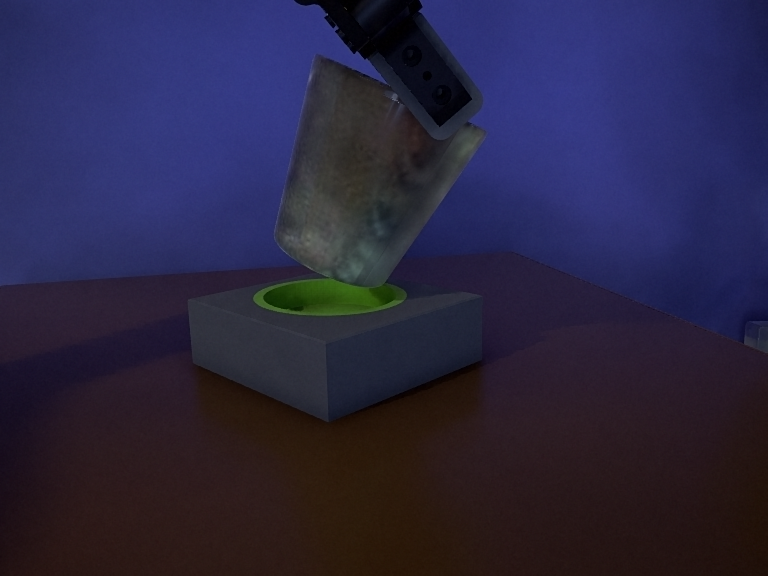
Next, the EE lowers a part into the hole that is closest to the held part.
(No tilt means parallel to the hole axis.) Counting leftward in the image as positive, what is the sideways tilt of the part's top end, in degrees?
-24°
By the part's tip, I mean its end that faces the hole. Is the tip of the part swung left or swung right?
It's swung left.
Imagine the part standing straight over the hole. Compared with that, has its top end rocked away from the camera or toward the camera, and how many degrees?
Toward the camera, 6 degrees.
